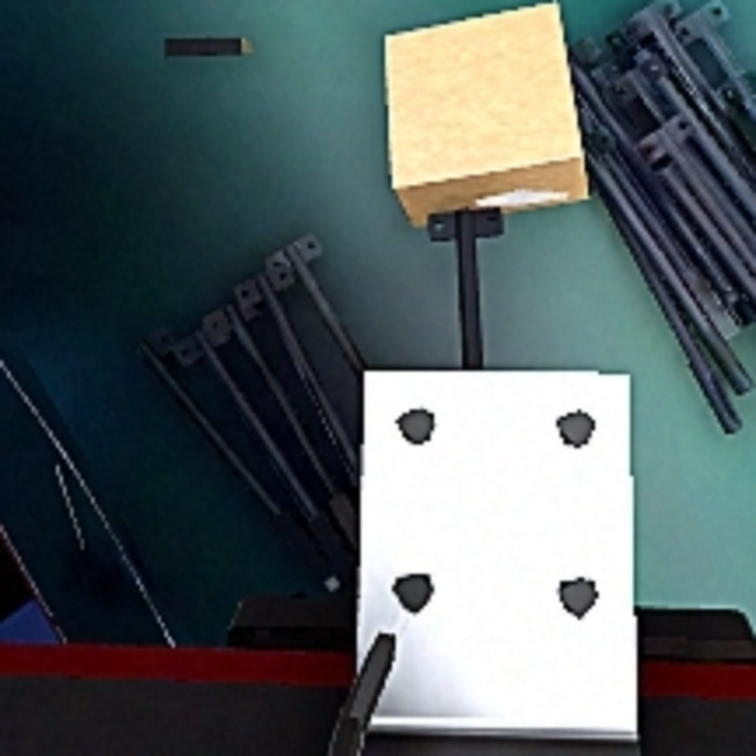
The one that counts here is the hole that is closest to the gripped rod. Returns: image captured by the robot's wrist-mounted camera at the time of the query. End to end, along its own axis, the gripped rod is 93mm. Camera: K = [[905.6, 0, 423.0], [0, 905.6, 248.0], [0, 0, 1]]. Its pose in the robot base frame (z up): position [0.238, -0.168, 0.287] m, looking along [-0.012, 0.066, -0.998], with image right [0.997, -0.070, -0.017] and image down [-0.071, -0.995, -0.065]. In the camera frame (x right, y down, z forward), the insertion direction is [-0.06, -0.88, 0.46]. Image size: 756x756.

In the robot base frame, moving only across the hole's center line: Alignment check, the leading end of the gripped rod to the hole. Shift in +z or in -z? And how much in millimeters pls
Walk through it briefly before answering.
Move right ≈ 14.1 mm, along [1.00, 0.03, 0.07]
Move away from the camera ≈ 2.6 mm, along [0.08, -0.40, -0.91]
z: 14.1 × 0.07 + 2.6 × -0.91 = -1.4 mm
=> -z, 1.4 mm

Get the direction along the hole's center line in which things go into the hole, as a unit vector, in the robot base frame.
[0.00, 0.91, -0.41]

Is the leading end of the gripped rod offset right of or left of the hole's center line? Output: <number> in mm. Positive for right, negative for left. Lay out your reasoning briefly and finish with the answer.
Leading end at [464, 210], hole at [520, 197]
Gap along the axis ≈ 3.4 mm
Pushed straight in, it lands at [463, 198]
Its miss has a component of 57.2 px left
Scale that way ≈ 4.07 px/mm
Offset = 57.2 / 4.07 = 14.1 mm
=> -14.1

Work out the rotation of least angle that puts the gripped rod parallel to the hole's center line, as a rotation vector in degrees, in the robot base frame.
[1, 1, 2]

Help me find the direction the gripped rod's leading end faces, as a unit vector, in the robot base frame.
[0.03, 0.91, -0.42]

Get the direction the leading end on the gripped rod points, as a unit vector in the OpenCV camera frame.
[-0.02, -0.88, 0.48]

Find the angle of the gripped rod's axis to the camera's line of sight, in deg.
59 deg

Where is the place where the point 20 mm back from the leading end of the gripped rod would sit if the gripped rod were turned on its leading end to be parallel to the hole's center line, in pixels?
[471, 284]
